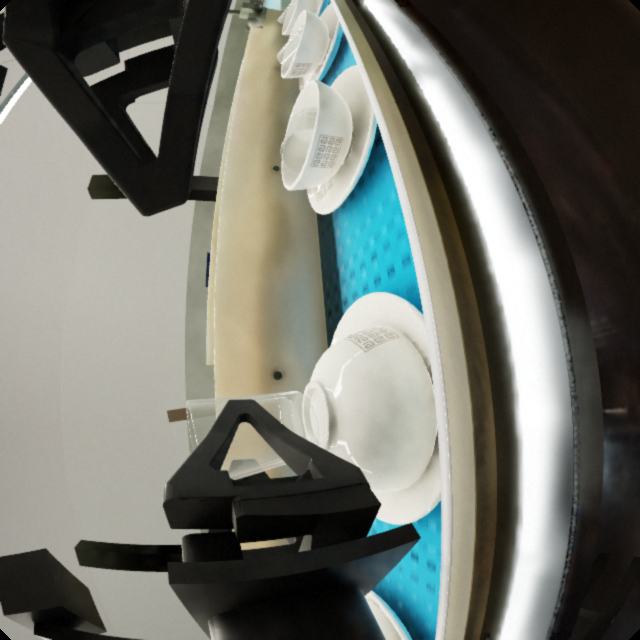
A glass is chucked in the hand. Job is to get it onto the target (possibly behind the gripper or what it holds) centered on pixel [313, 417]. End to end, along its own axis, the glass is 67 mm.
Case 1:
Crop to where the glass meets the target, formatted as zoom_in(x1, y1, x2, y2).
zoom_in(170, 330, 380, 540)
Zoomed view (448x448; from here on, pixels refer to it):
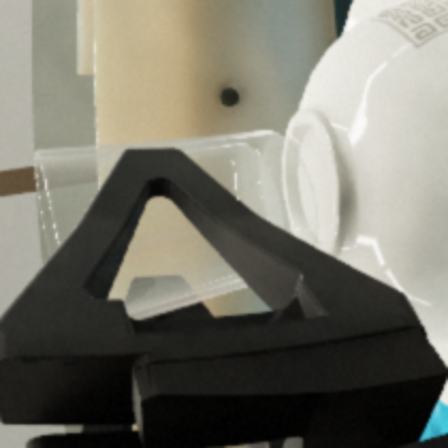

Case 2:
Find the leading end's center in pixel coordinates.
(287, 198)

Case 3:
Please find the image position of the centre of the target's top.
(306, 187)

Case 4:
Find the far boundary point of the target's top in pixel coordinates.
(282, 189)

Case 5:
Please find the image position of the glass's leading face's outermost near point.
(318, 194)

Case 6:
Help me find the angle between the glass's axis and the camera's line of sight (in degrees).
66

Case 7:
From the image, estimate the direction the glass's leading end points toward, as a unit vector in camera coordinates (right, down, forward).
[0.86, -0.06, 0.50]

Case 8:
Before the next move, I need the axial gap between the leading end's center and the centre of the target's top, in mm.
6.9

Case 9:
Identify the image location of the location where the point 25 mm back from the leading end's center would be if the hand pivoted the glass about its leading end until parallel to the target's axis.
(200, 205)

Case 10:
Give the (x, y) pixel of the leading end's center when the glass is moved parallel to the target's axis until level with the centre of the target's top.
(309, 195)

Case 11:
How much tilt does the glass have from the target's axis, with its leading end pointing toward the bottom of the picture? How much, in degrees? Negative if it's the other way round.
-7

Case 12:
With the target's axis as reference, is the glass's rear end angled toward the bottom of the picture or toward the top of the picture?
down

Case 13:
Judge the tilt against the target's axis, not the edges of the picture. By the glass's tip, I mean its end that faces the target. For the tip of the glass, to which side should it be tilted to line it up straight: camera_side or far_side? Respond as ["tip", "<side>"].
["tip", "camera_side"]

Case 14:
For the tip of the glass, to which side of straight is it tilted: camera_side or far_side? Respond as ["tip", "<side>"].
["tip", "far_side"]

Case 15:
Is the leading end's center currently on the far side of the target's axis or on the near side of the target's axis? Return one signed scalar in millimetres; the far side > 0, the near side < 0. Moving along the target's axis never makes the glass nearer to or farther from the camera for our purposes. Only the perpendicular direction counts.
-1.9
